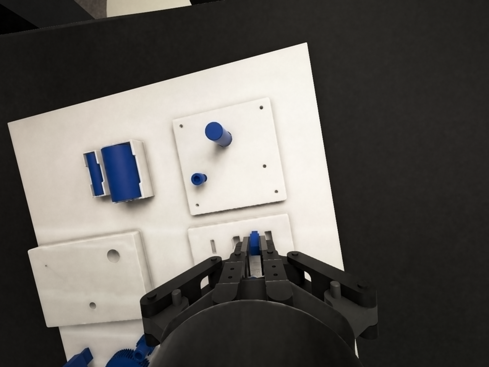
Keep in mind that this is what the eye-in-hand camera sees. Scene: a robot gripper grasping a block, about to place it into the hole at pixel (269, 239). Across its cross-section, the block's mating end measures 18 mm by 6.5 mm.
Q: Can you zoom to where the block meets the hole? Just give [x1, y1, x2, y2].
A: [200, 190, 300, 290]
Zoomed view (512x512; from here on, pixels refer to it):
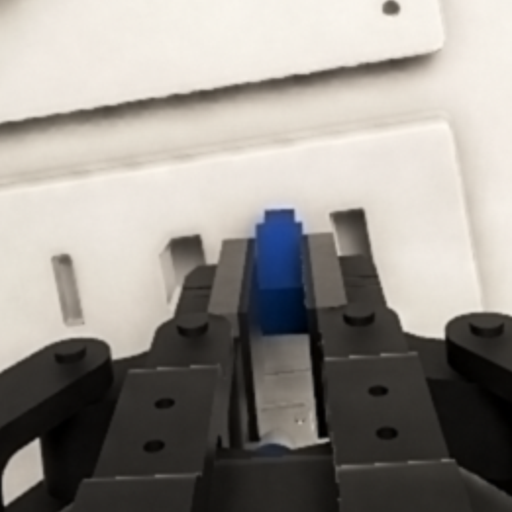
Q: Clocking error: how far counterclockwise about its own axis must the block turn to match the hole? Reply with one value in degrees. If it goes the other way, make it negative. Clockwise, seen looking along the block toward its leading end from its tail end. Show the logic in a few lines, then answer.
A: Across its leading end, its midline runs from (267, 249) to (297, 248)
Matched to the hole, that would run from (267, 251) to (296, 246)
So it's rolled about 7° clockwise
Final answer: 7
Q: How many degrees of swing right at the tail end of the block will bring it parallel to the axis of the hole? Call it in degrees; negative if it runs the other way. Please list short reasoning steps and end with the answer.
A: Leading end at (282, 248)
20 mm back along its center line: (282, 295)
If it were straight, that would be at (275, 287)
The difference has a component of 7.2 px right
At about 5.18 px/mm, that's 7.2 / 5.18 = 1.4 mm
Its tail end leans asin(1.4 / 20) = 4° that way, so its leading end points left
Final answer: -4
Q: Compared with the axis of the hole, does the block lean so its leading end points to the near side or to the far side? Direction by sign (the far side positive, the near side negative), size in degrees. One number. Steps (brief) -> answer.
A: Leading end at (282, 248)
20 mm back along its center line: (282, 295)
If it were straight, that would be at (275, 287)
The difference has a component of 8.2 px to the far side
At about 4.99 px/mm, that's 8.2 / 4.99 = 1.6 mm
Its tail end leans asin(1.6 / 20) = 5° that way, so its leading end points to the near side
Final answer: -5
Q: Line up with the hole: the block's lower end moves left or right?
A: Right
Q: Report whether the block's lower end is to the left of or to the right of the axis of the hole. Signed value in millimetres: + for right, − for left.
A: -15.4
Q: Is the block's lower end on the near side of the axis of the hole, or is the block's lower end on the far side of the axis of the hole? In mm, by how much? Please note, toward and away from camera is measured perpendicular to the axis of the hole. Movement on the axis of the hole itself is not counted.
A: Near side, 0.5 mm
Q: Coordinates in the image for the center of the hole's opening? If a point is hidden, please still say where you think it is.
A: (354, 254)
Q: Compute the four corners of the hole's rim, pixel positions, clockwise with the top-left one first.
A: (328, 213), (363, 207), (379, 295), (344, 300)
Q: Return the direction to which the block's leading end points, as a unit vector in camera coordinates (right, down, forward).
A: [0.05, -0.16, 0.99]
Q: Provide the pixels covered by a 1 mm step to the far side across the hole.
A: 4.5
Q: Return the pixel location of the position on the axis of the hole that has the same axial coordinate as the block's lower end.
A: (354, 257)
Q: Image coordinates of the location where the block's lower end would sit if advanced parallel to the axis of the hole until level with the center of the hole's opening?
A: (282, 245)
